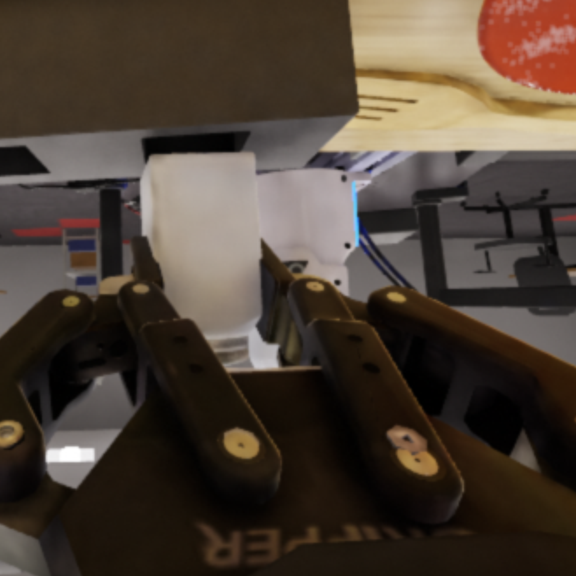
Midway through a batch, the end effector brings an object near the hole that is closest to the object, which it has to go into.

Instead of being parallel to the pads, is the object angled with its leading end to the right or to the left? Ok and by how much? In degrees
1.5° left
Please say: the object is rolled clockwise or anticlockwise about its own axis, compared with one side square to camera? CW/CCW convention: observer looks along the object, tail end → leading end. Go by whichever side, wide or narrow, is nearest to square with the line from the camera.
clockwise
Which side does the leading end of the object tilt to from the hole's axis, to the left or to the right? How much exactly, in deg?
0.2° left
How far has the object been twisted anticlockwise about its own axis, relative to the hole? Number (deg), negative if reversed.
-8.1
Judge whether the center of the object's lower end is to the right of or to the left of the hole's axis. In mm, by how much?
1 mm left
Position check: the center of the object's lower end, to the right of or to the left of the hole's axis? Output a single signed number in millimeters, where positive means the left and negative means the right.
1
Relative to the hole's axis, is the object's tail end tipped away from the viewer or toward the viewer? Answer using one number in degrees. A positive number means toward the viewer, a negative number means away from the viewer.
-0.8
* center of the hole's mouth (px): [192, 151]
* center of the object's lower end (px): [191, 166]
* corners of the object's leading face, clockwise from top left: [149, 153], [255, 150], [225, 177], [139, 179]
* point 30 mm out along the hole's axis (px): [196, 235]
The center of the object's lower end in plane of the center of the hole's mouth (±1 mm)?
no
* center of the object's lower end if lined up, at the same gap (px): [193, 165]
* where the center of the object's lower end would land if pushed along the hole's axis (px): [190, 153]
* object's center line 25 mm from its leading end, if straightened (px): [195, 236]
